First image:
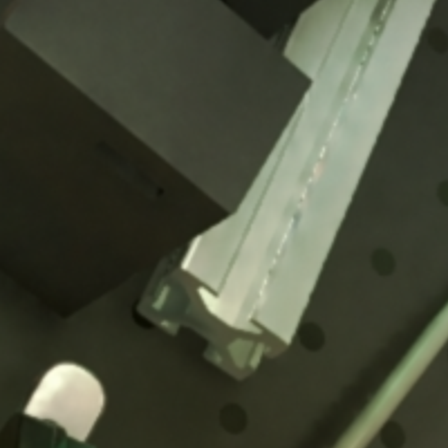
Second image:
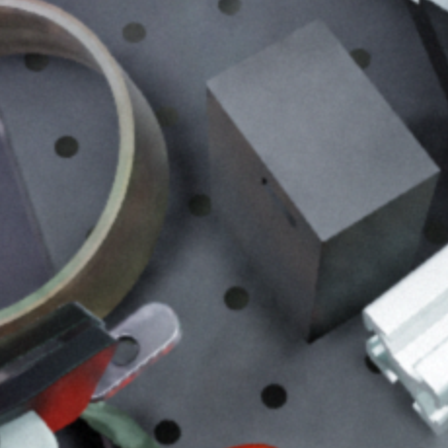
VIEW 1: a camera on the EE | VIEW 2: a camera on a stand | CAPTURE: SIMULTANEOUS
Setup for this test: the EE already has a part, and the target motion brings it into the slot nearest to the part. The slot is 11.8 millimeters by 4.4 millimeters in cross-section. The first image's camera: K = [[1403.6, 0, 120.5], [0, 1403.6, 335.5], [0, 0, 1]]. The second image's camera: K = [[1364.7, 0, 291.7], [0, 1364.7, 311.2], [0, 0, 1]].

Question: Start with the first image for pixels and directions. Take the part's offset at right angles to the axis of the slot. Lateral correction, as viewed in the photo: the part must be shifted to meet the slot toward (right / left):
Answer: Left
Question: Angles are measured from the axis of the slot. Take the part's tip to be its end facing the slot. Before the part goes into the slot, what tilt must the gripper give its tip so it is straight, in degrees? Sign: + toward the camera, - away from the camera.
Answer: -9.0°
